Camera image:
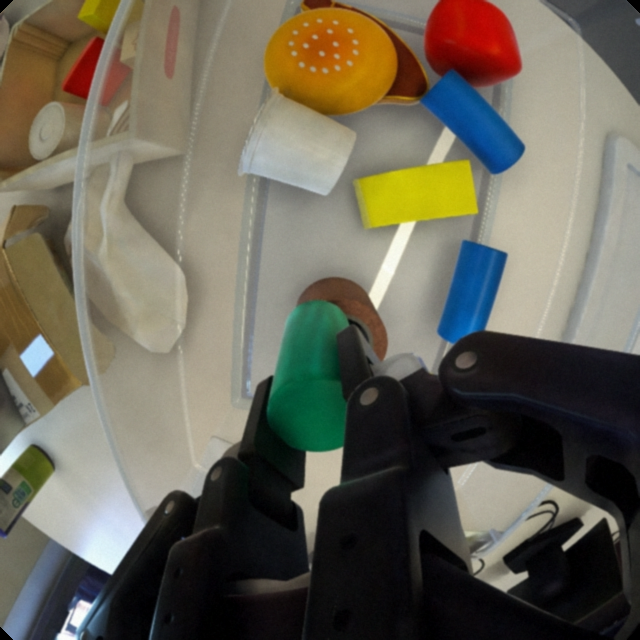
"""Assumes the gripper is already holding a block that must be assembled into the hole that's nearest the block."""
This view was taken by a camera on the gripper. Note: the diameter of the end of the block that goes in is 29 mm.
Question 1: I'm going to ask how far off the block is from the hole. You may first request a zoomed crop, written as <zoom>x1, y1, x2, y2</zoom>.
<zoom>160, 180, 420, 440</zoom>
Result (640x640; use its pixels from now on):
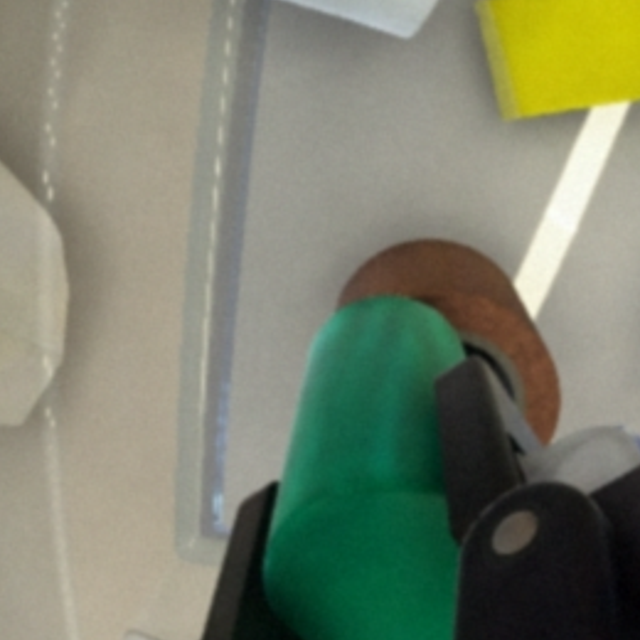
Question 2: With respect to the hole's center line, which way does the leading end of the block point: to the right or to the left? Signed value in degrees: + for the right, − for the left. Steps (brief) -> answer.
Leading end at (386, 368)
50 mm back along its center line: (386, 531)
If it were straight, that would be at (381, 525)
The difference has a component of 4.3 px to the right
At about 8.15 px/mm, that's 4.3 / 8.15 = 0.5 mm
Its back end leans asin(0.5 / 50) = 1° that way, so its leading end points to the left
So: -1
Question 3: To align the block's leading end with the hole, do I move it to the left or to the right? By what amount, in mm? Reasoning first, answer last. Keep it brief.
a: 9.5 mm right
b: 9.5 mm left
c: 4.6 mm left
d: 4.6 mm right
Leading end at (386, 368), hole at (438, 411)
Gap along the axis ≈ 6.7 mm
Pushed straight in, it lands at (386, 354)
Its miss has a component of 49.1 px to the left
Scale that way ≈ 5.17 px/mm
Offset = 49.1 / 5.17 = 9.5 mm
So: a
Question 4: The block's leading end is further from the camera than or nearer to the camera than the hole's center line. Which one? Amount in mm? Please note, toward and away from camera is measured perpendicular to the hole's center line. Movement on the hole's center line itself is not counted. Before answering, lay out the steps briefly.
Leading end at (386, 368), hole at (438, 411)
Gap along the axis ≈ 6.7 mm
Pushed straight in, it lands at (386, 354)
Its miss has a component of 59.2 px nearer to the camera
Scale that way ≈ 4.73 px/mm
Offset = 59.2 / 4.73 = 12.5 mm
So: nearer, 12.5 mm
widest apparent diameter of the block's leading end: 158 px
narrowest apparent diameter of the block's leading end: 142 px
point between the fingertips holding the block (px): (391, 476)
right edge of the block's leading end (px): (465, 363)
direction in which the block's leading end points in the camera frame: [-0.01, -0.37, 0.93]
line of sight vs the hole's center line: 26 degrees
